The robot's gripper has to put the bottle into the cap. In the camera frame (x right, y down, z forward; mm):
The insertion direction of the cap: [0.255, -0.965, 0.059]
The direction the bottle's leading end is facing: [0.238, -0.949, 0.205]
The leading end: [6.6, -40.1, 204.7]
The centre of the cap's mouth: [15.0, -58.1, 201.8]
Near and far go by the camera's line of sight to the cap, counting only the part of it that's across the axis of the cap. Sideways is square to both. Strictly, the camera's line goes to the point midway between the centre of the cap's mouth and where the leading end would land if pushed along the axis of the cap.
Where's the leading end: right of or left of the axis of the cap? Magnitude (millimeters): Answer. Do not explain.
left, 3.5 mm
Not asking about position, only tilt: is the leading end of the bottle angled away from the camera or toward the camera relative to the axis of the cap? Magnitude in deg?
away, 8°
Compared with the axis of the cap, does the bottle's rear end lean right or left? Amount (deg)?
right, 1°
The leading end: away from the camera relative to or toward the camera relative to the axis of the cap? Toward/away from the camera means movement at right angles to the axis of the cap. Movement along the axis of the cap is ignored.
away
